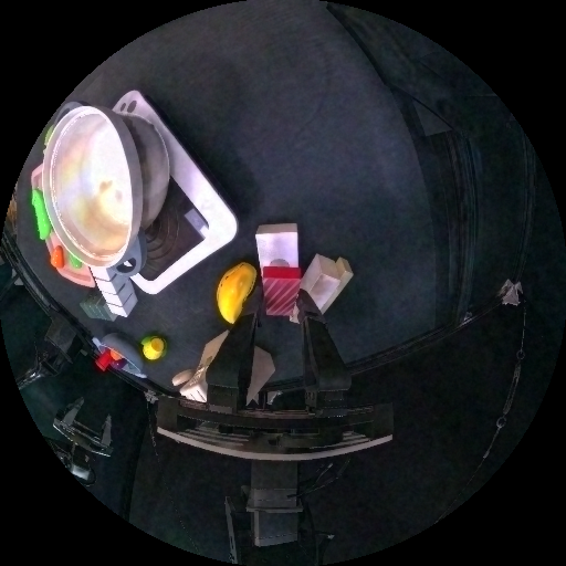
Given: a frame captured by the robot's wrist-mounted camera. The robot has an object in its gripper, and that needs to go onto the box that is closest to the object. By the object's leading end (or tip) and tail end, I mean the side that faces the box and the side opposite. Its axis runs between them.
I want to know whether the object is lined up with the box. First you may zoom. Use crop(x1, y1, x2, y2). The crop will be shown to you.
crop(220, 230, 340, 350)
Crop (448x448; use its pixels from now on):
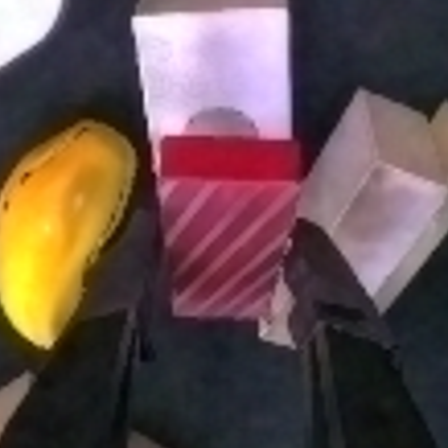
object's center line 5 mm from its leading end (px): (224, 246)
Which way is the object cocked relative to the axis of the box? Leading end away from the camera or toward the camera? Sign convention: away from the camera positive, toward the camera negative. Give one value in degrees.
-24
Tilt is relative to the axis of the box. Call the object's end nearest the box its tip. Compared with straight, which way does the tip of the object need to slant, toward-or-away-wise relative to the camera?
Away from the camera
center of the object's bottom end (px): (225, 226)
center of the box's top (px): (221, 141)
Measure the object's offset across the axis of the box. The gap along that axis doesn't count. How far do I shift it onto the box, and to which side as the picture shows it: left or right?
2.3 mm to the left
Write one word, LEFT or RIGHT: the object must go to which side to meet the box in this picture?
LEFT
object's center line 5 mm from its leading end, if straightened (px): (224, 241)
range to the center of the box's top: 18.2 cm
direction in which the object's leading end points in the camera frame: [0.02, -0.89, 0.46]
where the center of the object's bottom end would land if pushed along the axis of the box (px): (229, 150)
